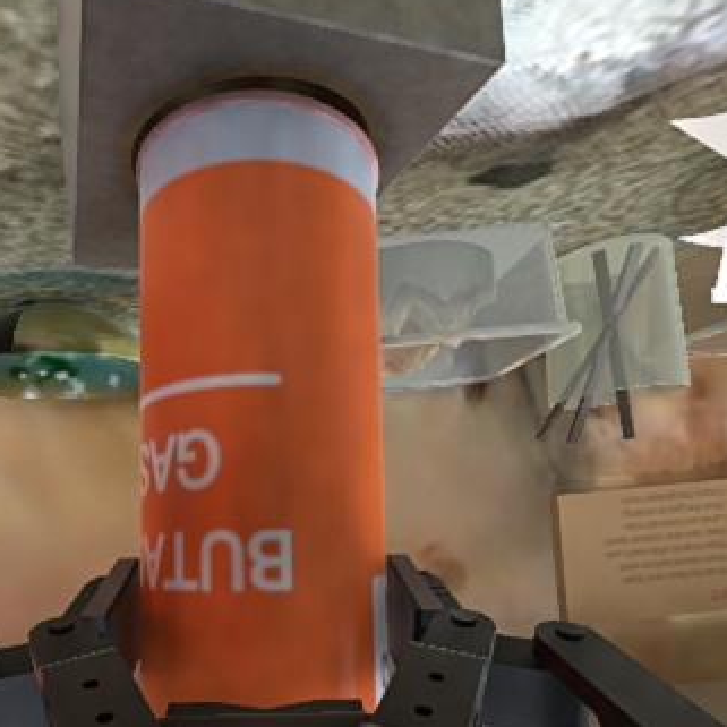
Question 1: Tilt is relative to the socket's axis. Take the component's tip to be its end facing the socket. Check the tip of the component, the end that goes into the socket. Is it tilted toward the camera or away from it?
Away from it
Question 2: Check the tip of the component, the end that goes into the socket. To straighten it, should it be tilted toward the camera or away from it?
Toward the camera
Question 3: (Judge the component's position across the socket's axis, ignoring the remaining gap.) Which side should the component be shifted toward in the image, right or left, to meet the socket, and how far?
Left, 1.2 mm
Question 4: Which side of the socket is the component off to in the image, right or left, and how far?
Right, 1.2 mm
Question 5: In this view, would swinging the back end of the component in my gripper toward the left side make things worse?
Yes
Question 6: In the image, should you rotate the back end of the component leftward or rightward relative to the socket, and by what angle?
Rightward, 4°
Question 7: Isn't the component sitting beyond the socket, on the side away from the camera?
No
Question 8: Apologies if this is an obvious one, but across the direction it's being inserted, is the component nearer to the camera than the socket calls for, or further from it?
nearer
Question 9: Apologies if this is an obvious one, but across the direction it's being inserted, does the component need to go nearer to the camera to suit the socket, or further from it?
further
